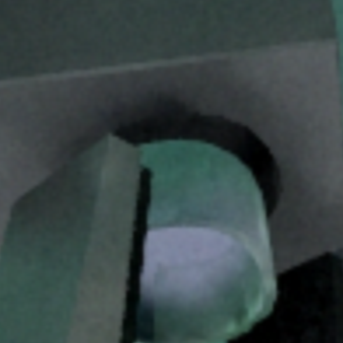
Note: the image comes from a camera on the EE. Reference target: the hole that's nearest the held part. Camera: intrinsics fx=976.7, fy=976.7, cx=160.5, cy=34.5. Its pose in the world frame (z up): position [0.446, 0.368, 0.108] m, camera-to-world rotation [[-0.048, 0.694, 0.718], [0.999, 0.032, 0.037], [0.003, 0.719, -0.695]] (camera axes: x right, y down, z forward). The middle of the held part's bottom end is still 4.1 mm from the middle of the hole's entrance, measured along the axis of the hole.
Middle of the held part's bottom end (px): [175, 205]
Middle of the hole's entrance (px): [186, 182]
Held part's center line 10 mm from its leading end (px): [179, 269]
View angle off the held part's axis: 51°
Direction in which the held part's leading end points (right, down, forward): [-0.04, -0.66, 0.75]
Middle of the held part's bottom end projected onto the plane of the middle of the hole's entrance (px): [175, 179]
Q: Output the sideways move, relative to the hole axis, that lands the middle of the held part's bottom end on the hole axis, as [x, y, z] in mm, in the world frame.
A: [0.6, 1.6, 0.0]
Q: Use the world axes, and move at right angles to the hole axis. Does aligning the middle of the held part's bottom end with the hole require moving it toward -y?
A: No
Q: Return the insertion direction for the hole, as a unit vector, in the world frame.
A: [0.00, 0.00, -1.00]
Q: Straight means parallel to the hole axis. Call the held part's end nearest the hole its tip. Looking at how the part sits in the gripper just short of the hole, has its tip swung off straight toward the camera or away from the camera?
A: Its tip has swung 5° away from the camera.
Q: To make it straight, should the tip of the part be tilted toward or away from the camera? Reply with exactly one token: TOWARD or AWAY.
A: TOWARD
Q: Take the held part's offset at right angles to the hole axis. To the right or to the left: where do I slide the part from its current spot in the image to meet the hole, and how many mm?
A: To the right, 1.5 mm
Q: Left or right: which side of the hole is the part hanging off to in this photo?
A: left
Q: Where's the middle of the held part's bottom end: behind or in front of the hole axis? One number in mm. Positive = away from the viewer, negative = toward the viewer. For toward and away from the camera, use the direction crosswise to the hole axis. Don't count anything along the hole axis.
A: -0.8
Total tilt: 5°
